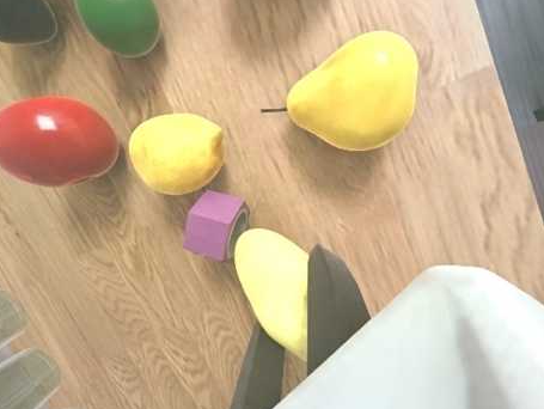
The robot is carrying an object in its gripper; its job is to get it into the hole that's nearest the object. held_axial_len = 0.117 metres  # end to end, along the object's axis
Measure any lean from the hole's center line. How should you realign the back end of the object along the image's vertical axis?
Tilt it up
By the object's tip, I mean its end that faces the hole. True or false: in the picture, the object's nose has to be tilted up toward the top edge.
False
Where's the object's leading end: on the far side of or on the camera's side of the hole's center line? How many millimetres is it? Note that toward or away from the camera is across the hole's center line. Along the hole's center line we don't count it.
Can't tell exactly from this view: probably between 16.0 mm to the camera's side and 0.0 mm. A closer look or another angle would help.
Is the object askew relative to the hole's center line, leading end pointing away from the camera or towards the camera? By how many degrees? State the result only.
away, 13°
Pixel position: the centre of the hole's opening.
[237, 233]
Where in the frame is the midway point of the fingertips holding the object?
[297, 284]
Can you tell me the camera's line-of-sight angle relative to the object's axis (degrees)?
67°
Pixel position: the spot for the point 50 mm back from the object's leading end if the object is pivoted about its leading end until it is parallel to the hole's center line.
[302, 252]
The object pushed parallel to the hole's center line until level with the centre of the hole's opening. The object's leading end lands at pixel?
[236, 232]
